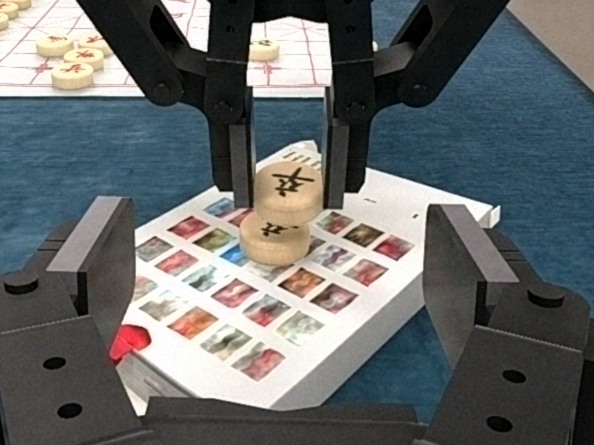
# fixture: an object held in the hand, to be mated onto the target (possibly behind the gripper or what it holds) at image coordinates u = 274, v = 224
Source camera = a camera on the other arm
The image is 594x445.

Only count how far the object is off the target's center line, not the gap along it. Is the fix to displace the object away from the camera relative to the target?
Yes

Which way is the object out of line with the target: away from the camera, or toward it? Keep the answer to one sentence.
It is out of line toward the camera.

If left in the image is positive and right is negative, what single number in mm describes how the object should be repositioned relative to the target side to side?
+5 mm

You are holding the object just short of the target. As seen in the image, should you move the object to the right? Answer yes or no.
No

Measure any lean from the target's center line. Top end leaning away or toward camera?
toward

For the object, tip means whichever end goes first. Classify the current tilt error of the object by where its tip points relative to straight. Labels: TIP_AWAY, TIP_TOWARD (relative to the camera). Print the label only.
TIP_AWAY
